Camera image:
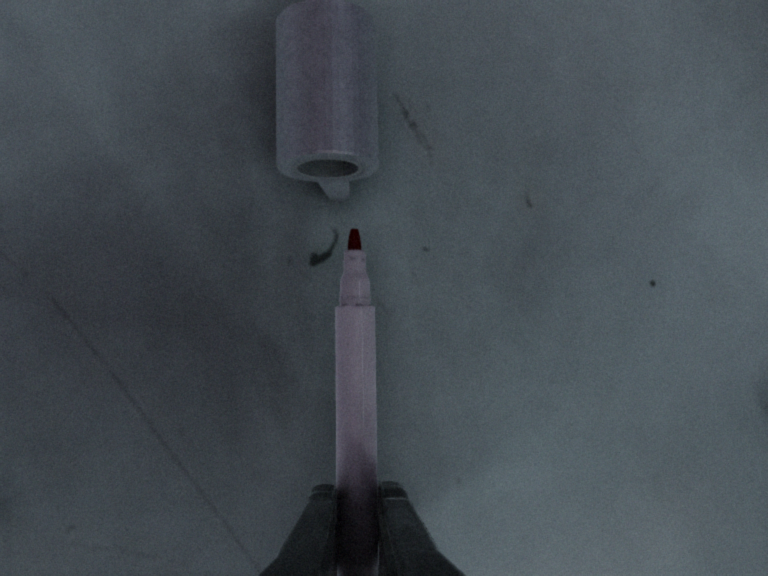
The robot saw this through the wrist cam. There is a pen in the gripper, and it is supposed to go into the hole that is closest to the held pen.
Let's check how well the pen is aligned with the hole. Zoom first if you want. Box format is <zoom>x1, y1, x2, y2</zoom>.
<zoom>230, 70, 550, 390</zoom>
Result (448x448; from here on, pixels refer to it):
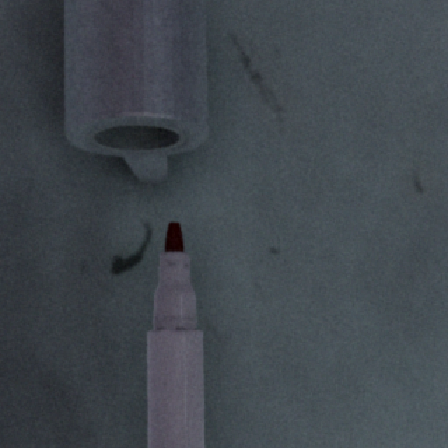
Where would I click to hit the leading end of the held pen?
(174,222)
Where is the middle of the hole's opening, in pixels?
(137,138)
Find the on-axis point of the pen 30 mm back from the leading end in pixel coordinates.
(175,403)
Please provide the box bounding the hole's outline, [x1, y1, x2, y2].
[94, 125, 179, 150]
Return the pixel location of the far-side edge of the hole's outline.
(138,150)
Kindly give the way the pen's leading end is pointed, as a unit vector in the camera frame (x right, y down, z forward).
[-0.01, -1.00, 0.10]
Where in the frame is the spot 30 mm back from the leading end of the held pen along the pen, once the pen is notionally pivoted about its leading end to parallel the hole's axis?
(177,403)
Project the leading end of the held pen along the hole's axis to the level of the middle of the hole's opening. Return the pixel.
(172,133)
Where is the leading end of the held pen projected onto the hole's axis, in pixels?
(138,225)
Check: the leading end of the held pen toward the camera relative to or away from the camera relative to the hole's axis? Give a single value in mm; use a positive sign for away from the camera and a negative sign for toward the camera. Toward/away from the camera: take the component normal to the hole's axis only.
-2.5
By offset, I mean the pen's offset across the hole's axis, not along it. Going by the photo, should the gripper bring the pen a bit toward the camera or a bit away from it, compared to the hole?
A bit away from the camera, 2.5 mm.
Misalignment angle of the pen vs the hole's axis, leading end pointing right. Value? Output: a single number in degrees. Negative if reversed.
0.5
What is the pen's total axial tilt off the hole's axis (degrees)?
0.6°
